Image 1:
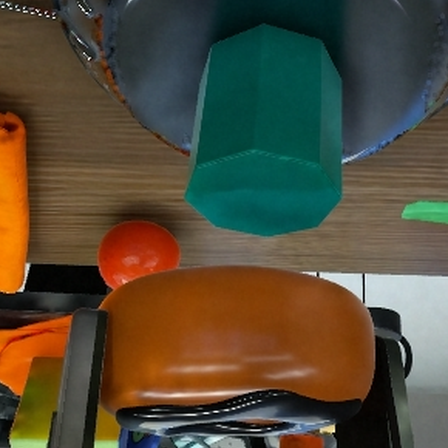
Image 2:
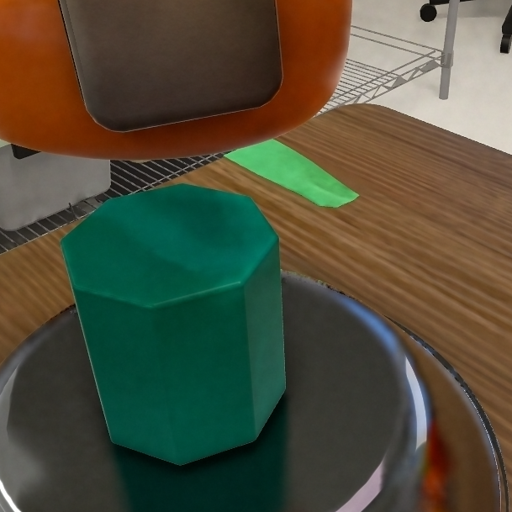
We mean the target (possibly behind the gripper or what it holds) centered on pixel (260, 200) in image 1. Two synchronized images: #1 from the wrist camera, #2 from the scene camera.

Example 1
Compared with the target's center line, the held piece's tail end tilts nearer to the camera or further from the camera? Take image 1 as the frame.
further
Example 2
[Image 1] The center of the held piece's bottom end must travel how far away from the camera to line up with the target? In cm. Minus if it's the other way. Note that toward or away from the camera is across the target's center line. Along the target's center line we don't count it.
0.05
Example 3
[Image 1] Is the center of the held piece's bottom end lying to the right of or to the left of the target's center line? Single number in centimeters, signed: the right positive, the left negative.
-0.45
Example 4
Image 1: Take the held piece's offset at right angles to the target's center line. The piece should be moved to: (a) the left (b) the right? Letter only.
b
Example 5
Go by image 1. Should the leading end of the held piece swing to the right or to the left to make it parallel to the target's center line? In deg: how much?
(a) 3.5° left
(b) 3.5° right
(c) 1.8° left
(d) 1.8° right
b
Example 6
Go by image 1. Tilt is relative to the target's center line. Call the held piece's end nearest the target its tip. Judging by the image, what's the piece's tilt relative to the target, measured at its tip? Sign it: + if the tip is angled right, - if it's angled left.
-3.5°
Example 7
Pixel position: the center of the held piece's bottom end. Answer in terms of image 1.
x=233, y=302
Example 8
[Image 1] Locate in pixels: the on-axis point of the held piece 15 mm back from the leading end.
x=232, y=367
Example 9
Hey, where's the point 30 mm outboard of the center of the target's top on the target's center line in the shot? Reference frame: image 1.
x=252, y=311
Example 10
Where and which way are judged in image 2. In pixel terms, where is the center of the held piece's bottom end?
x=157, y=99
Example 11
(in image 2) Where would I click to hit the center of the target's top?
x=169, y=237
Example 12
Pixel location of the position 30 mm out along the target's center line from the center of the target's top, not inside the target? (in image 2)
x=145, y=80
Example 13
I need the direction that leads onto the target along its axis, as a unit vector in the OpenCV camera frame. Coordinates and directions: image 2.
[0.03, 0.80, 0.59]
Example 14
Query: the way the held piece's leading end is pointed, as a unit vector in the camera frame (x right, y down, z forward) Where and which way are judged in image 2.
[0.01, 0.86, 0.52]
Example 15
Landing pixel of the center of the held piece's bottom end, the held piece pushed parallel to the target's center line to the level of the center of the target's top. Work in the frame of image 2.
x=178, y=249
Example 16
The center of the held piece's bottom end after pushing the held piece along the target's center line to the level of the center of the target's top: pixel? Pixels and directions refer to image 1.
x=243, y=197
